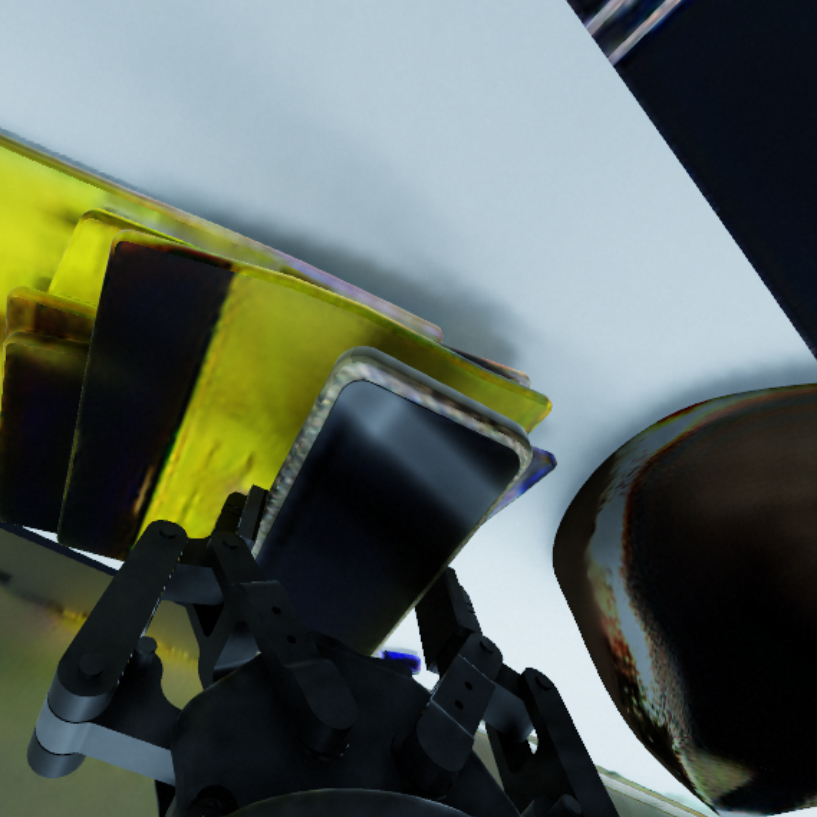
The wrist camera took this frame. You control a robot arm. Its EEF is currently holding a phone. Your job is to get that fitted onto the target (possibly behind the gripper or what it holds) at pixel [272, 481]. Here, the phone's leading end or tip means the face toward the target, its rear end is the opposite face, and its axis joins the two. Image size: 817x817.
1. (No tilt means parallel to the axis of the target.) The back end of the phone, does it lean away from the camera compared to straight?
No
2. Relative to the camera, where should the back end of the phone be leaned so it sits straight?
Away from the camera
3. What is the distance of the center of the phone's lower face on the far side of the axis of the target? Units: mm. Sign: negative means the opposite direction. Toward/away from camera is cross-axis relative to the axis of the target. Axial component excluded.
-2.0
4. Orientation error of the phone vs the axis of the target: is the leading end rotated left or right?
right
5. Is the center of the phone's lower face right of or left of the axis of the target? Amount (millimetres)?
right, 33.2 mm
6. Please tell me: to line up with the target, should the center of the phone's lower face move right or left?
left
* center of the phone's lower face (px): (346, 539)
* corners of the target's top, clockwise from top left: (114, 209), (565, 397), (354, 623), (52, 545)
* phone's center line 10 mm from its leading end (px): (345, 557)
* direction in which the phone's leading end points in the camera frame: [0.10, -0.46, 0.88]
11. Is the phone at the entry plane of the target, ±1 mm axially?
no
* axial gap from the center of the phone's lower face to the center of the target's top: 31.4 mm
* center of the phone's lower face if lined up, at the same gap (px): (264, 538)
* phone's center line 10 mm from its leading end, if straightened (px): (347, 560)
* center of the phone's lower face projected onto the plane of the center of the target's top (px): (345, 482)
